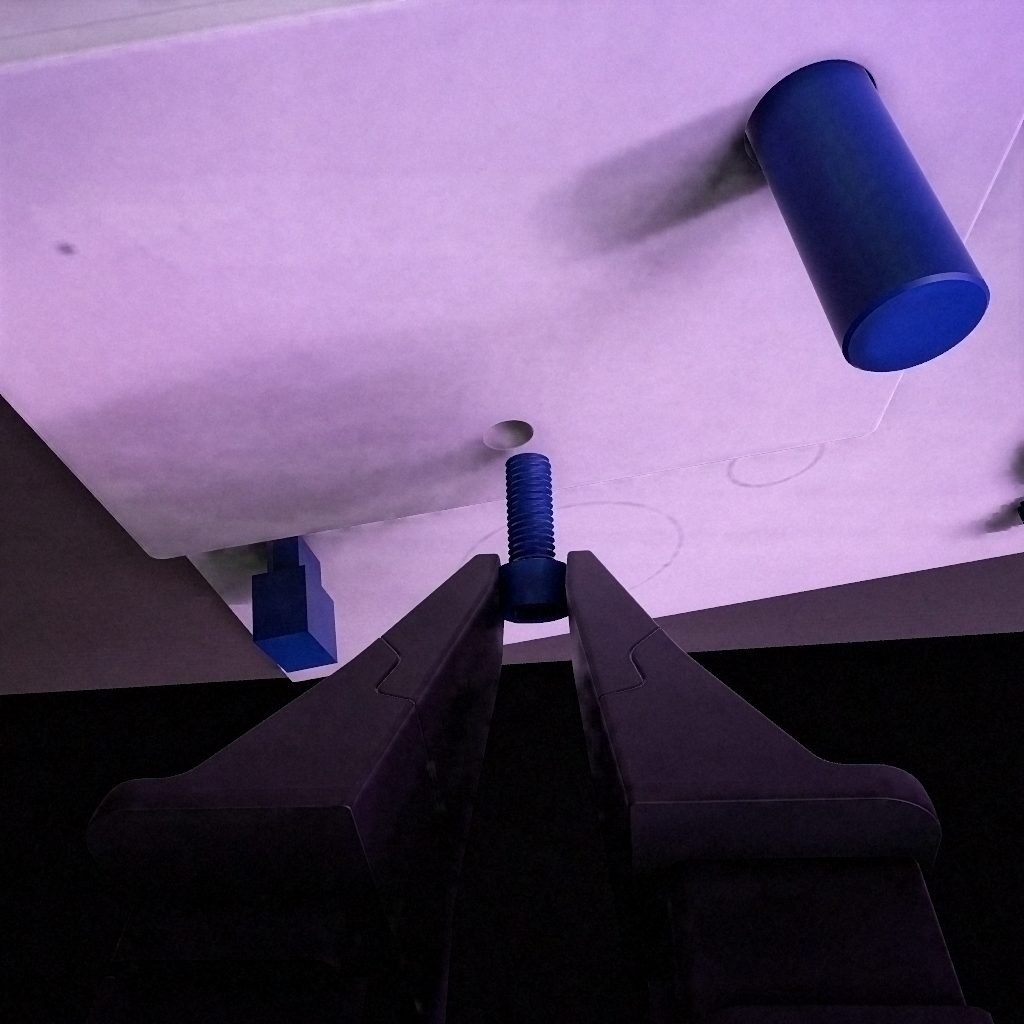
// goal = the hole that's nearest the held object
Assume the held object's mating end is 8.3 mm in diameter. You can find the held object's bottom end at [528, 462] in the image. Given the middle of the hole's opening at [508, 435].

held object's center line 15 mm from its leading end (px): [532, 540]
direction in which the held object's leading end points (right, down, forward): [-0.04, -0.93, 0.37]
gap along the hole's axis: 6.4 mm
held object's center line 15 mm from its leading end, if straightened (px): [542, 534]
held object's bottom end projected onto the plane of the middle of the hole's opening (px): [522, 433]

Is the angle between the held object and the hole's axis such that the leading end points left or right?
right

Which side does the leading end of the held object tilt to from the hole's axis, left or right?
right

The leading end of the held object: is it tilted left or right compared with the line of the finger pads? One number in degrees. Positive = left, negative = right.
2

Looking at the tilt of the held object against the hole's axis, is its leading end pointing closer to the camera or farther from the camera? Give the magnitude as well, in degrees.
8° closer

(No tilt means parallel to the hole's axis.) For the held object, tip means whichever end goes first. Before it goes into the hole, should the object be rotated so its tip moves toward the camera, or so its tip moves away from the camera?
It should be rotated so its tip moves away from the camera.
